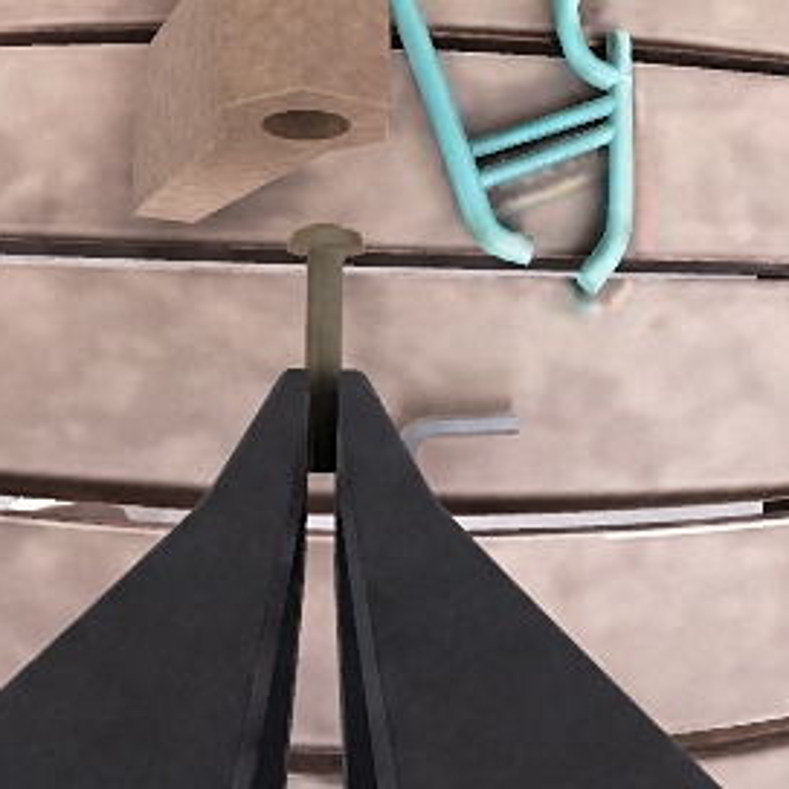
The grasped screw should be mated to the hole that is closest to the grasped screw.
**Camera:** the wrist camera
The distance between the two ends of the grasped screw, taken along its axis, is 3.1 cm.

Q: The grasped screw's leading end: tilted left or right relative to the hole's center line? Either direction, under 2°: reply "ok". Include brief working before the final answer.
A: Leading end at (326, 227)
30 mm back along its center line: (321, 463)
If it were straight, that would be at (324, 464)
The difference has a component of 2.6 px left
At about 8.08 px/mm, that's 2.6 / 8.08 = 0.3 mm
Its rear end leans asin(0.3 / 30) = 1° that way, so its leading end points right
So: ok
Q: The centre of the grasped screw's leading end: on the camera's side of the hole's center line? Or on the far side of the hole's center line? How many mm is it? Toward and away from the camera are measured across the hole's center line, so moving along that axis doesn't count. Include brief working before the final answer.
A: Leading end at (326, 227), hole at (305, 125)
Gap along the axis ≈ 15.0 mm
Pushed straight in, it lands at (326, 117)
Its miss has a component of 8.3 px towards the camera
Scale that way ≈ 2.57 px/mm
Offset = 8.3 / 2.57 = 3.2 mm
So: Camera's side, 3.2 mm
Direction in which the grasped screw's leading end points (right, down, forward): [0.02, -0.98, 0.21]
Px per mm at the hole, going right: 7.3
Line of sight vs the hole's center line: 70°
